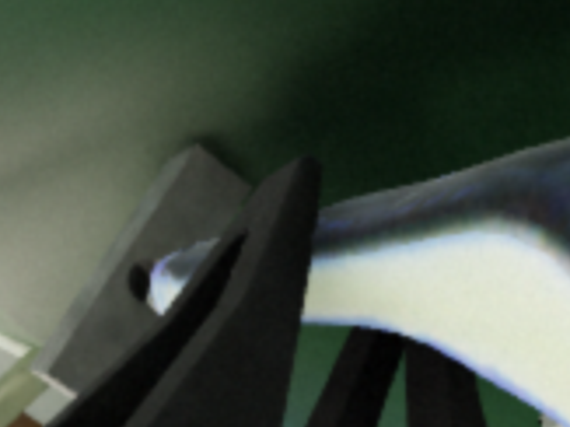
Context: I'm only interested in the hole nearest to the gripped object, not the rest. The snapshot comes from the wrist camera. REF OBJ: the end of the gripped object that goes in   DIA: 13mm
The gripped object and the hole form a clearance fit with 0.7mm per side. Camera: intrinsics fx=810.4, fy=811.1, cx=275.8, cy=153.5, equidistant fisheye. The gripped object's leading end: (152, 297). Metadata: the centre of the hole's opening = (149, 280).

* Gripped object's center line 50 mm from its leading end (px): (216, 288)
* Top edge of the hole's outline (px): (146, 257)
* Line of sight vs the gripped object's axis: 17°
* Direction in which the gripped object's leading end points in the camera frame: [-0.43, 0.20, 0.88]
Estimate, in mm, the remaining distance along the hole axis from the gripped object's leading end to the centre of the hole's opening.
Can't tell exactly from this far: about 16 to 42 mm. A closer look would help.
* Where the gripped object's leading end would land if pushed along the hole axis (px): (130, 299)
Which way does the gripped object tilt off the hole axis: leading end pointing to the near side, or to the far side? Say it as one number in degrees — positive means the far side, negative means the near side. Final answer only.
2
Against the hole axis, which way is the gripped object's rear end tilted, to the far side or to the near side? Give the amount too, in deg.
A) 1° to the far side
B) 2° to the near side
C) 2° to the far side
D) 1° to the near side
B
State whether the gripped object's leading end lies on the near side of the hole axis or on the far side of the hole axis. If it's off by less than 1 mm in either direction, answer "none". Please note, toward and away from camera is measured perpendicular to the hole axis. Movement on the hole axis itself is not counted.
Near side
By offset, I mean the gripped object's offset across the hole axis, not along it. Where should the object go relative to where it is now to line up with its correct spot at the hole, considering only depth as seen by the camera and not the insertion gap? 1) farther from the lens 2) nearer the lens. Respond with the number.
1
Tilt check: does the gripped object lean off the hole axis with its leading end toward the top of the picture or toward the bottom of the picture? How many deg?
Down, 1°
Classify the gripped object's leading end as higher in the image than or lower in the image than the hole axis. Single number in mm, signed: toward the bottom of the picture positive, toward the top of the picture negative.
5.2
